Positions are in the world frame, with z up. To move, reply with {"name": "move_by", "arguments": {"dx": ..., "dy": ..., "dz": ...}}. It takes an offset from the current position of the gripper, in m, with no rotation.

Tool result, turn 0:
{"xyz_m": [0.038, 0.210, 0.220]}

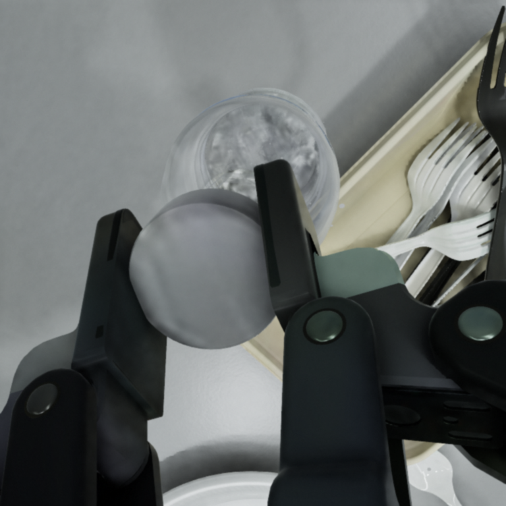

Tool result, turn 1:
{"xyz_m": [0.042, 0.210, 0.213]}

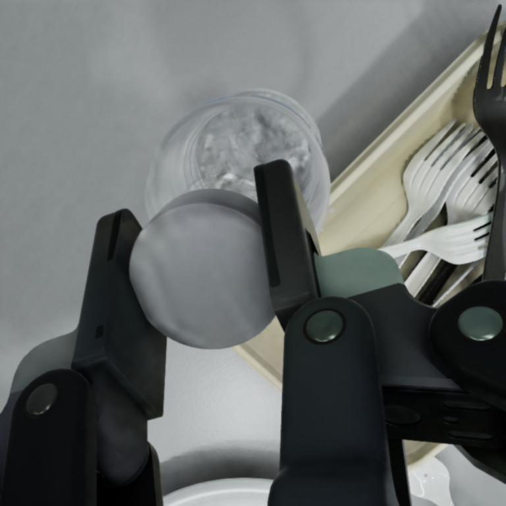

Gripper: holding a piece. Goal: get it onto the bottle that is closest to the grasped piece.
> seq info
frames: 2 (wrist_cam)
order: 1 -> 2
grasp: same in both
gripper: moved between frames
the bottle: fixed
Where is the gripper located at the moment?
[0.042, 0.210, 0.213]

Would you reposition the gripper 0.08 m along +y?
{"name": "move_by", "arguments": {"dx": 0.000, "dy": 0.080, "dz": 0.000}}

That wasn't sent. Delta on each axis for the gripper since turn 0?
[0.004, 0.000, -0.007]
